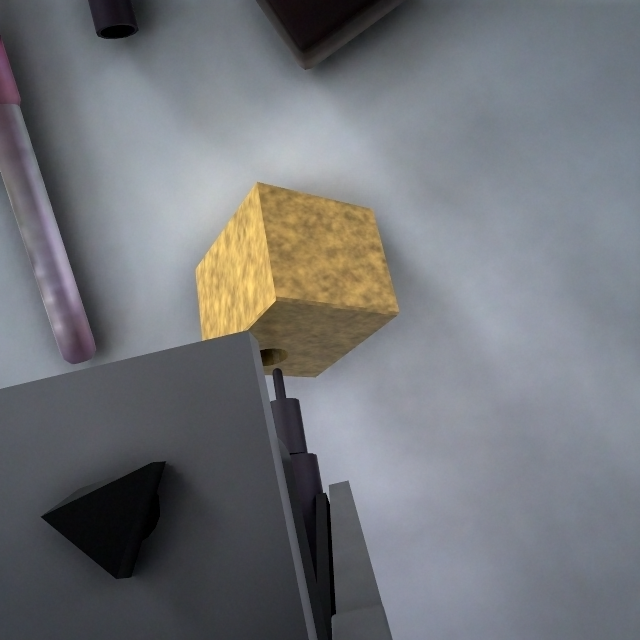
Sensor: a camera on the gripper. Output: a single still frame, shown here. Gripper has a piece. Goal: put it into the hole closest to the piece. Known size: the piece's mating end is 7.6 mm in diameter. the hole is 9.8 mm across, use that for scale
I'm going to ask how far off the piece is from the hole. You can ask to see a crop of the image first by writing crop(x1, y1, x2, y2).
crop(220, 320, 360, 460)
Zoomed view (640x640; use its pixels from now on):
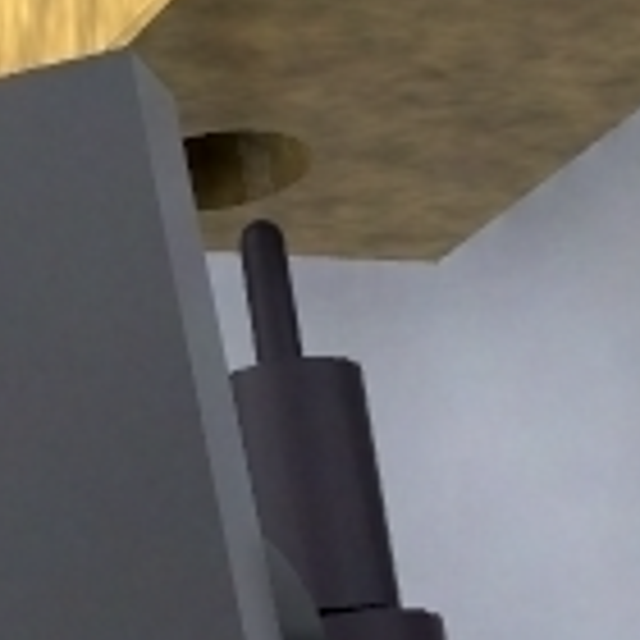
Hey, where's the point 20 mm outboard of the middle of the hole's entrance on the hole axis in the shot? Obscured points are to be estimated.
(273, 567)
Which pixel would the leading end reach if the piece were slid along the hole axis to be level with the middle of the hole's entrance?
(250, 167)
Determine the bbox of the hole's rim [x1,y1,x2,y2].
[115, 130, 312, 212]
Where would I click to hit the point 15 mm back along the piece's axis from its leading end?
(304, 520)
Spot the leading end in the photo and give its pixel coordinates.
(258, 221)
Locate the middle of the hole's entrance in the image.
(214, 172)
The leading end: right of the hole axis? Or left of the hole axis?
Right
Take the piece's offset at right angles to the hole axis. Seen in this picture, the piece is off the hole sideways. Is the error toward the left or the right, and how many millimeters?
Toward the right, 2 mm
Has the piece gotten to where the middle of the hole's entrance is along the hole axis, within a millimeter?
No
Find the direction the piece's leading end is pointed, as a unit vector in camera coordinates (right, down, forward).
[-0.17, -0.90, 0.40]
